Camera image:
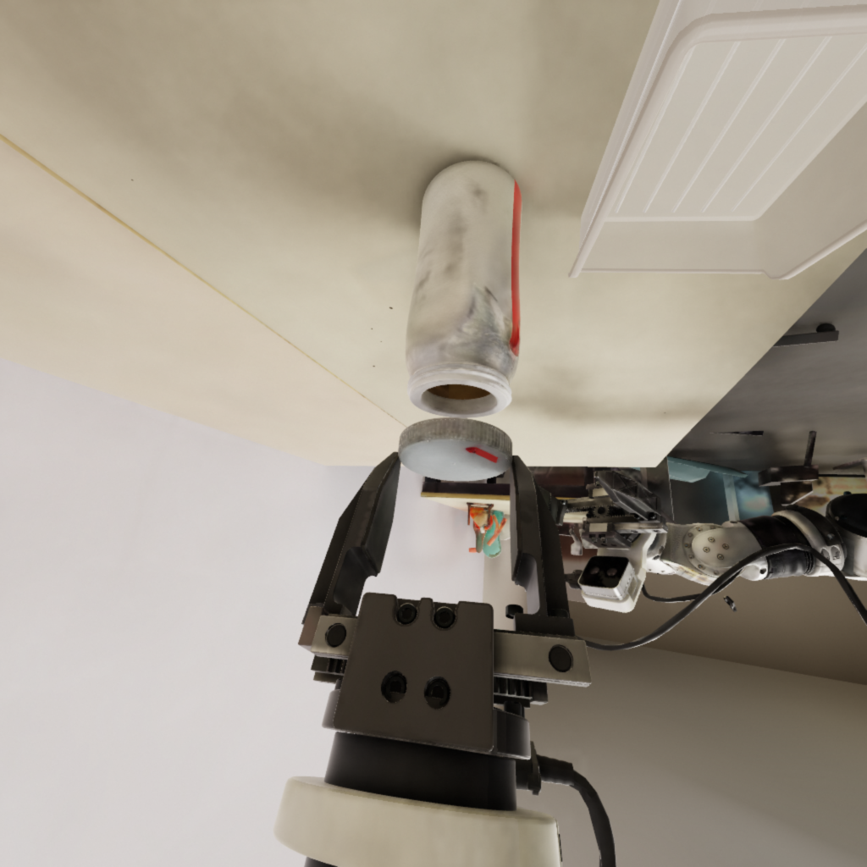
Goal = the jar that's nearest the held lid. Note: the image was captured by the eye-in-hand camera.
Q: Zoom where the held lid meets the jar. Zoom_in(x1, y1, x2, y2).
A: zoom_in(310, 320, 520, 530)
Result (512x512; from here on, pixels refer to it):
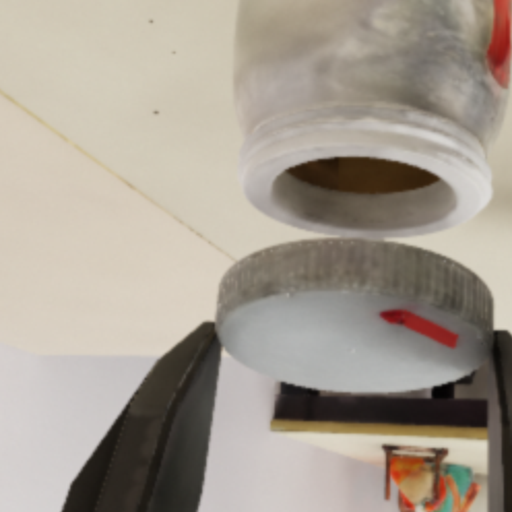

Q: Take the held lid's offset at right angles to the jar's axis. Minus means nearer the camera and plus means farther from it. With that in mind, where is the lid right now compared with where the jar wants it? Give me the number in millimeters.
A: +11.4 mm

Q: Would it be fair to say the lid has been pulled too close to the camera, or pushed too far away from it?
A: pushed

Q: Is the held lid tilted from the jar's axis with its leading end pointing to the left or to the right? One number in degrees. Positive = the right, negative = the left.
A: 0

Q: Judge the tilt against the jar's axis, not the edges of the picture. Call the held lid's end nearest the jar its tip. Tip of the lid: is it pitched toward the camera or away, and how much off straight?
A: Away, 10°

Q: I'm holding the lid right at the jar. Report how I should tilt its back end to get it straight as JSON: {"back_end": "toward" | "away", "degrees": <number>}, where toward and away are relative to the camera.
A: {"back_end": "away", "degrees": 10}

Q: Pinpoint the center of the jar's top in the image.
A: (361, 199)

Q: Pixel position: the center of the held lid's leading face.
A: (354, 303)

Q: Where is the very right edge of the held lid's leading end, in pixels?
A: (492, 311)

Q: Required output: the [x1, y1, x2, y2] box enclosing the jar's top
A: [240, 146, 484, 239]

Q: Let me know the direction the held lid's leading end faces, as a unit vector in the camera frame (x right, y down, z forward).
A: [0.08, -0.89, 0.45]

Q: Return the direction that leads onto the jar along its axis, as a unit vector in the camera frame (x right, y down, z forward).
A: [0.08, -0.96, 0.28]

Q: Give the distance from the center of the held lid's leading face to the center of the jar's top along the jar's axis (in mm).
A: 16.2 mm

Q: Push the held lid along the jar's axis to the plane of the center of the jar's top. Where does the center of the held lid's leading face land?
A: (360, 221)

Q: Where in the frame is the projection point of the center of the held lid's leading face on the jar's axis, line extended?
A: (355, 286)
